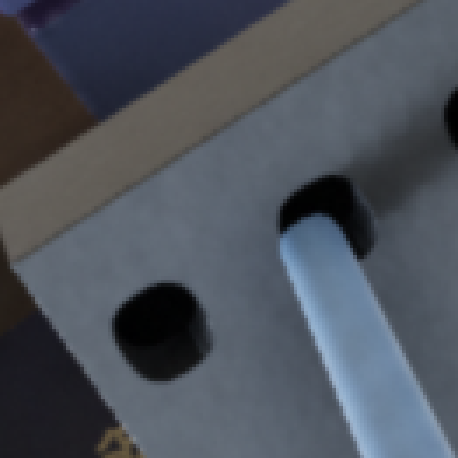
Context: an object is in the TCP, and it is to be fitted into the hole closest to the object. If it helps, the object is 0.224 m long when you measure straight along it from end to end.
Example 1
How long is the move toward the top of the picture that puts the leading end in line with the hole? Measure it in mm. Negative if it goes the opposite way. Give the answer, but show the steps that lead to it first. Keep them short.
Leading end at [311, 242], hole at [328, 226]
Gap along the axis ≈ 1.6 mm
Pushed straight in, it lands at [308, 237]
Its miss has a component of 9.9 px toward the bottom of the picture
Scale that way ≈ 13.13 px/mm
Offset = 9.9 / 13.13 = 0.8 mm
Answer: 0.8
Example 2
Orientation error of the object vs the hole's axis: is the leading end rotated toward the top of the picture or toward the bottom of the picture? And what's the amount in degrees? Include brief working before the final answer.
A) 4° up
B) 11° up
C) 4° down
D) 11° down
Leading end at [311, 242]
20 mm back along its center line: [363, 358]
If it were straight, that would be at [357, 305]
The difference has a component of 54.7 px toward the bottom of the picture
At about 14.04 px/mm, that's 54.7 / 14.04 = 3.9 mm
Its rear end leans asin(3.9 / 20) = 11° that way, so its leading end points toward the top of the picture
Answer: B
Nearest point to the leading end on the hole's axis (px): [331, 230]
